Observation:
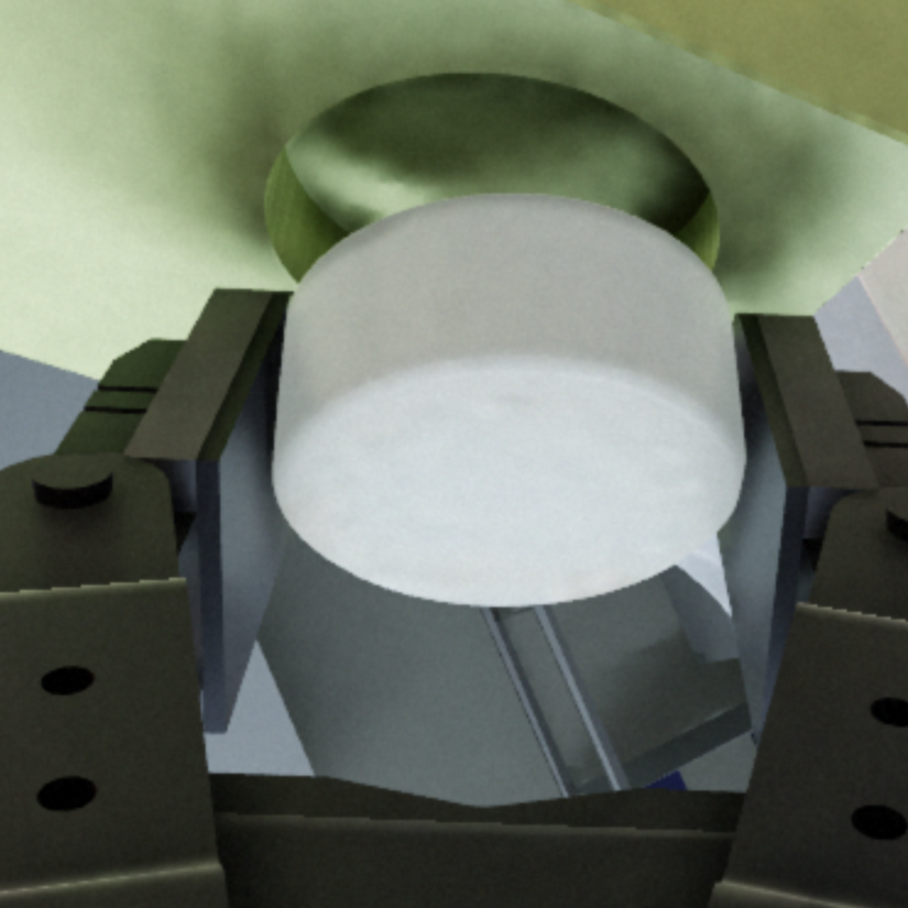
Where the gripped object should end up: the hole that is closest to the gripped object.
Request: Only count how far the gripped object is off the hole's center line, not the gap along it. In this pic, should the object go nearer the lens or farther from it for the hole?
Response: Nearer
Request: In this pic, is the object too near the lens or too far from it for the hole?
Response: Too far
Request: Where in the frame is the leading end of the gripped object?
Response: (508, 335)
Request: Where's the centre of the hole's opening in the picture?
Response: (491, 234)
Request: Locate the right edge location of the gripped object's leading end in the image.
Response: (728, 342)
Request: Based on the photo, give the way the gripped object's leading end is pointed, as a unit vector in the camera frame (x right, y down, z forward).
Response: [-0.04, -0.80, 0.59]
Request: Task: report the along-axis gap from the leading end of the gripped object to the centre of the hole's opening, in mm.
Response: 8.3 mm
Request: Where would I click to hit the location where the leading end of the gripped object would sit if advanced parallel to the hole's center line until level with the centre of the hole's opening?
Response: (515, 261)
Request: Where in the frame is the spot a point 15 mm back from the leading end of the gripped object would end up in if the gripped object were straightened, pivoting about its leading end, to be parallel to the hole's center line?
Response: (495, 481)
